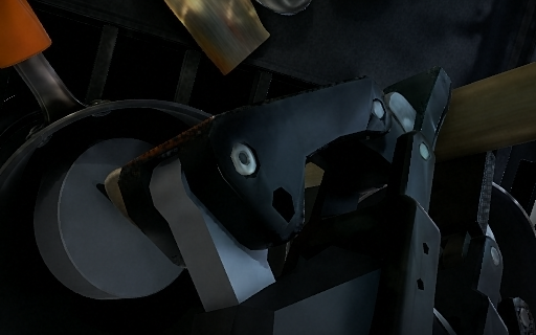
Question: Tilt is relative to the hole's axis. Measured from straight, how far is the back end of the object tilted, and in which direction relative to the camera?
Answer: 3°, toward the camera

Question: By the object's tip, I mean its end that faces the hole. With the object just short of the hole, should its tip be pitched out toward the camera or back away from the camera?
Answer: Out toward the camera

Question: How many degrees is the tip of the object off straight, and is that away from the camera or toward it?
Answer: 3°, away from the camera

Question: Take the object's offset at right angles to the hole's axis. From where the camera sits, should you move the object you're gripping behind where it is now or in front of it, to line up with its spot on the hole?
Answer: Behind

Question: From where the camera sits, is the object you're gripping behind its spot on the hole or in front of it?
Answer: In front

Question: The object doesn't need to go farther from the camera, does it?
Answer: Yes, it does.
